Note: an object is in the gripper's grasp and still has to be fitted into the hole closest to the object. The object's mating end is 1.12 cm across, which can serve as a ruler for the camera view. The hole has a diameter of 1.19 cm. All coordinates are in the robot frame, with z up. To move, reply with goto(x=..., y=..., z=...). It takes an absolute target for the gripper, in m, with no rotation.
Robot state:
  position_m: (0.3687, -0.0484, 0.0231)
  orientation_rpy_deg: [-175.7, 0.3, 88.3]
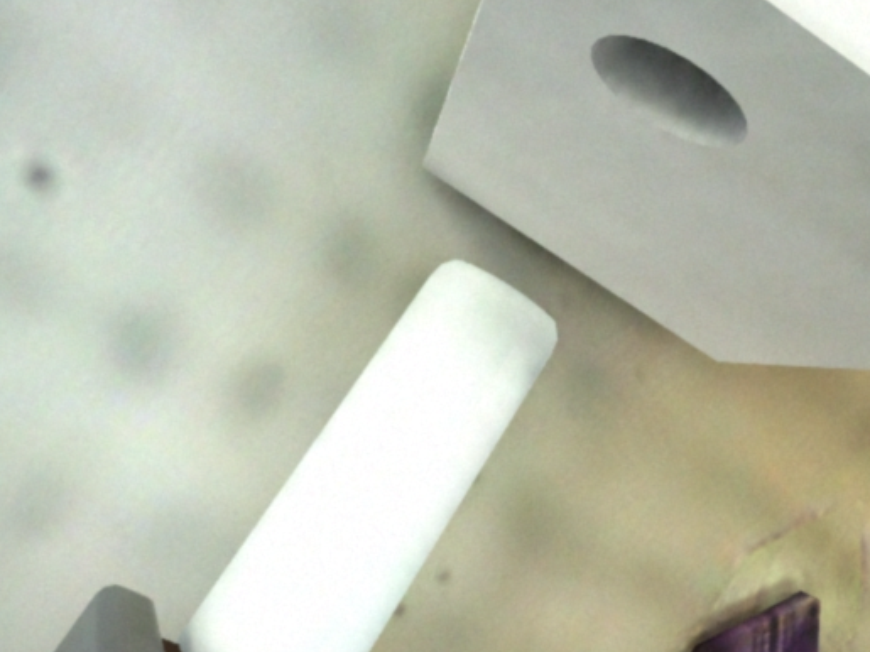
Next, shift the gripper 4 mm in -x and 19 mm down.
goto(x=0.3647, y=-0.0484, z=0.0041)
